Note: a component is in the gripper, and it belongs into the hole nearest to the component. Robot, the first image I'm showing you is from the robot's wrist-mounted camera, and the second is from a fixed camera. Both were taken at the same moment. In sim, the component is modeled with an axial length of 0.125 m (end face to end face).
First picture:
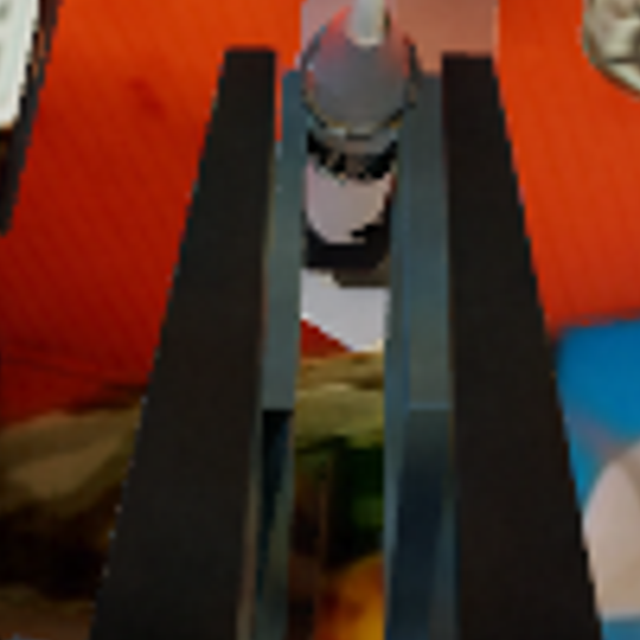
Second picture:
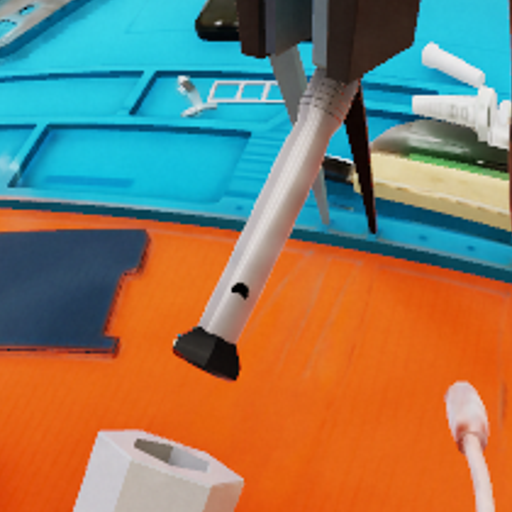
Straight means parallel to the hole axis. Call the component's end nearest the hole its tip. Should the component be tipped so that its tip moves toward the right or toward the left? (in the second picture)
Its tip should move toward the right.
